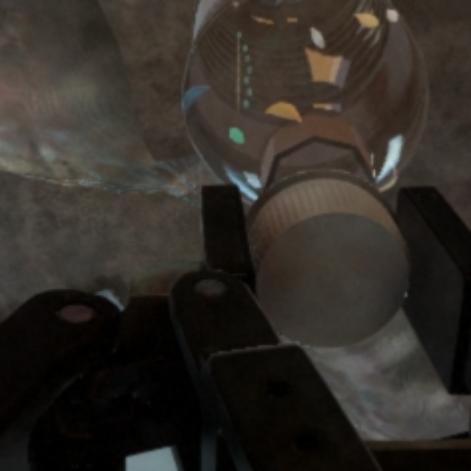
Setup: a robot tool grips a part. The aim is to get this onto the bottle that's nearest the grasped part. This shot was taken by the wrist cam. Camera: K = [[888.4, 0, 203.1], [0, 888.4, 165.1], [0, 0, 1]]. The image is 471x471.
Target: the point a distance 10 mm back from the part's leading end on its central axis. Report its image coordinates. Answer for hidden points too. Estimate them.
(327, 267)
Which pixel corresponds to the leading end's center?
(318, 242)
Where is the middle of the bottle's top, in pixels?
(319, 186)
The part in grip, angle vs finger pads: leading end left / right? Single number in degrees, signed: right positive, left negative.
0.4
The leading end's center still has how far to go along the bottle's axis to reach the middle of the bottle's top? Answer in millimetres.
25.1 mm
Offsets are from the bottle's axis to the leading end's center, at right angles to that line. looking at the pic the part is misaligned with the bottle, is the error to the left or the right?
to the left
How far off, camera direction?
2.0 mm too close to the camera.
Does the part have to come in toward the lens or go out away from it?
out
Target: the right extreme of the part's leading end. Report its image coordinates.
(397, 227)
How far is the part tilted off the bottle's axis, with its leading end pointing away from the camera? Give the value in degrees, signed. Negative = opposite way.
5.7
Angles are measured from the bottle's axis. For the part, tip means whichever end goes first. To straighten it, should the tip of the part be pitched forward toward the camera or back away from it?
The tip should be pitched forward toward the camera.
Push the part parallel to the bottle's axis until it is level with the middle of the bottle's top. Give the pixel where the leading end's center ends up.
(308, 179)
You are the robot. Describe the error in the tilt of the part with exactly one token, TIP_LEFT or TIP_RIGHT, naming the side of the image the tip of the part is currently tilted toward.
TIP_LEFT
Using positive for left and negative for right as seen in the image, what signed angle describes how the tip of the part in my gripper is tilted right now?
5.6°
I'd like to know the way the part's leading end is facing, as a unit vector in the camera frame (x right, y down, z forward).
[-0.04, -0.36, 0.93]
